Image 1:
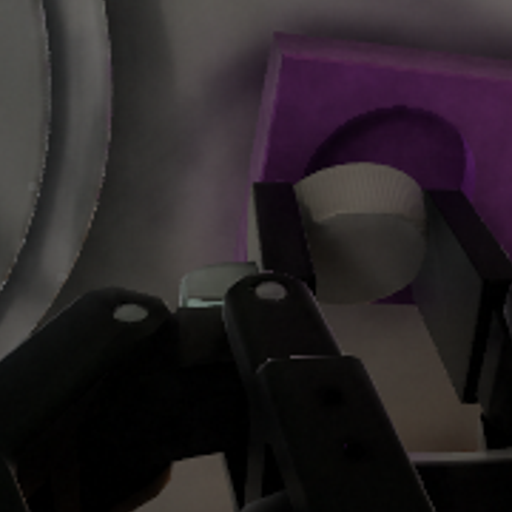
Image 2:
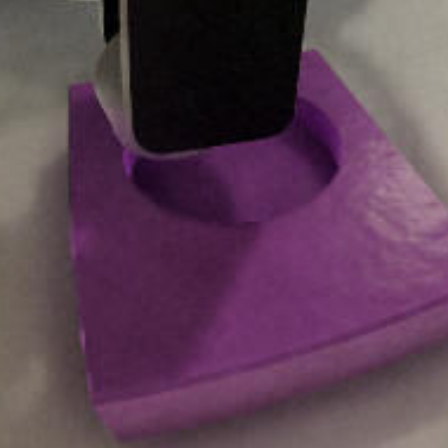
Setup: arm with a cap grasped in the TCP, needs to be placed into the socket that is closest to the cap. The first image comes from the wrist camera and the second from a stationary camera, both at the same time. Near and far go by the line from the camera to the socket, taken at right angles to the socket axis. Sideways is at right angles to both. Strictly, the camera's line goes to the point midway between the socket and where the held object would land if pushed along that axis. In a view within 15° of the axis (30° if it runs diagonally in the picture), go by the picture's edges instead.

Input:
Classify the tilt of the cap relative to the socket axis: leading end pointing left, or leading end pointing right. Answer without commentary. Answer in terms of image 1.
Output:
right
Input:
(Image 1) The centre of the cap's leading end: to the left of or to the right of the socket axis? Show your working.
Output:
Leading end at (348, 218), socket at (389, 190)
Gap along the axis ≈ 4.7 mm
Pushed straight in, it lands at (342, 205)
Its miss has a component of 48.8 px left
Scale that way ≈ 5.38 px/mm
Offset = 48.8 / 5.38 = 9.1 mm
Answer: left
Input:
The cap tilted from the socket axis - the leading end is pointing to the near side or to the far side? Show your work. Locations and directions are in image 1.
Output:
Leading end at (348, 218)
10 mm back along its center line: (357, 260)
If it were straight, that would be at (359, 247)
The difference has a component of 12.5 px to the far side
At about 4.69 px/mm, that's 12.5 / 4.69 = 2.7 mm
Its tail end leans asin(2.7 / 10) = 16° that way, so its leading end points to the near side
Answer: near side
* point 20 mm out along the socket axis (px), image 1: (418, 247)
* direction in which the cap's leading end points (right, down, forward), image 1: [-0.04, -0.69, 0.73]
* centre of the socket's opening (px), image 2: (232, 142)
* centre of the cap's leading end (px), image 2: (194, 92)
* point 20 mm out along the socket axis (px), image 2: (227, 24)
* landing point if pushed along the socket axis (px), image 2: (196, 116)
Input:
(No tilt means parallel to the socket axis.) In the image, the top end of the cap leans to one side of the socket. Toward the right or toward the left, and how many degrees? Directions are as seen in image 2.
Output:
Toward the left, 17°
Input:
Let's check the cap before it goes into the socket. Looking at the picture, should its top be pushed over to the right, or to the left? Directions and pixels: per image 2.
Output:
Right
